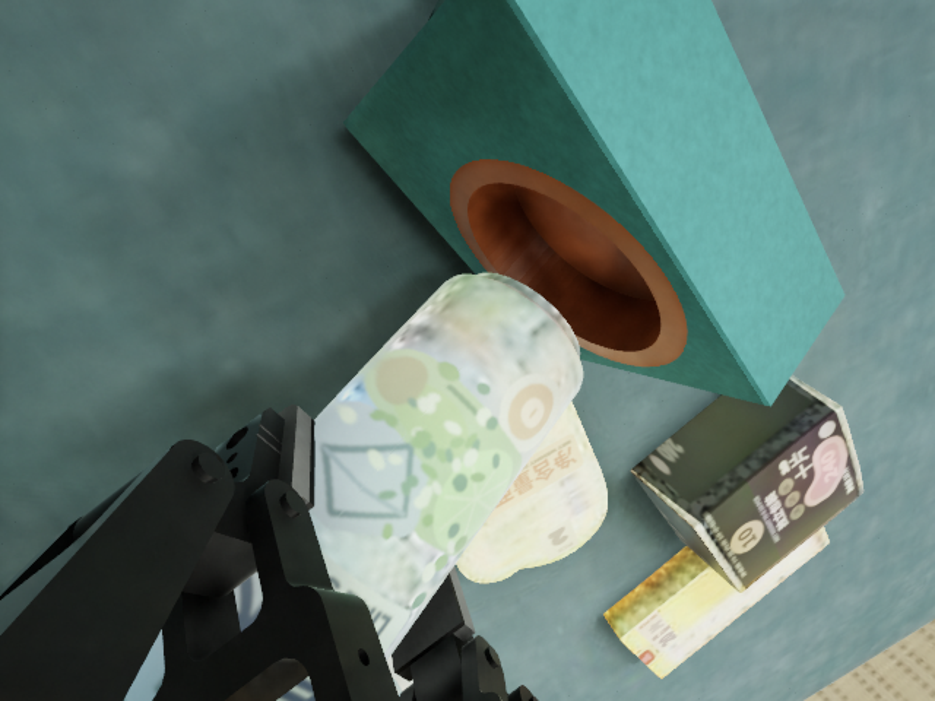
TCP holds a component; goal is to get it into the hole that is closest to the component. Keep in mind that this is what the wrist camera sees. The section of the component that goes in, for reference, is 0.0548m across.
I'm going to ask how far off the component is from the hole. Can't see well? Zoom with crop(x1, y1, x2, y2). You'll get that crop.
crop(280, 50, 850, 620)
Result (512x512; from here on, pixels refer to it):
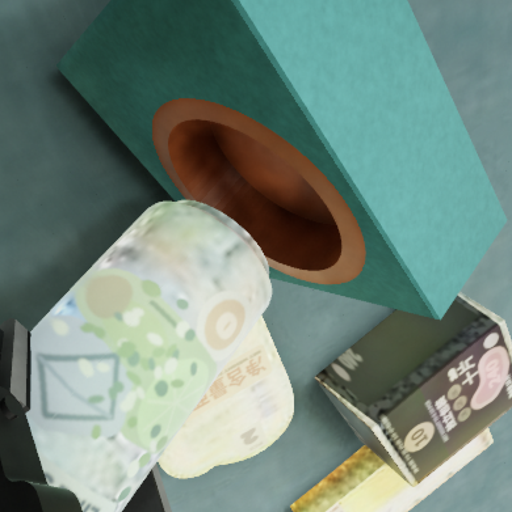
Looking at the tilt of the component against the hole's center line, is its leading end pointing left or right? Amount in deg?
0°
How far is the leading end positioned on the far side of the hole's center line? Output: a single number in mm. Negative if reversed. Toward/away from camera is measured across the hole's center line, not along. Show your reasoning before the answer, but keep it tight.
Leading end at (217, 245), hole at (247, 202)
Gap along the axis ≈ 5.4 mm
Pushed straight in, it lands at (226, 234)
Its miss has a component of 37.5 px farther from the camera
Scale that way ≈ 1.13 px/mm
Offset = 37.5 / 1.13 = 33.2 mm
Final answer: +33.2
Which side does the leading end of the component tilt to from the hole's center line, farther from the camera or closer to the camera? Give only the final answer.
farther
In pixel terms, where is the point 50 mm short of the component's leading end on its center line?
(129, 351)
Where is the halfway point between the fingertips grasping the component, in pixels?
(62, 405)
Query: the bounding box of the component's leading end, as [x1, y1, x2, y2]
[168, 197, 270, 286]
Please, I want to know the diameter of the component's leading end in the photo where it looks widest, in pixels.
123 px
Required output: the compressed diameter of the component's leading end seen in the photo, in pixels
56 px
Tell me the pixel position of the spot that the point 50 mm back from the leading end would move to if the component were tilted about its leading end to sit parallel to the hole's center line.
(127, 352)
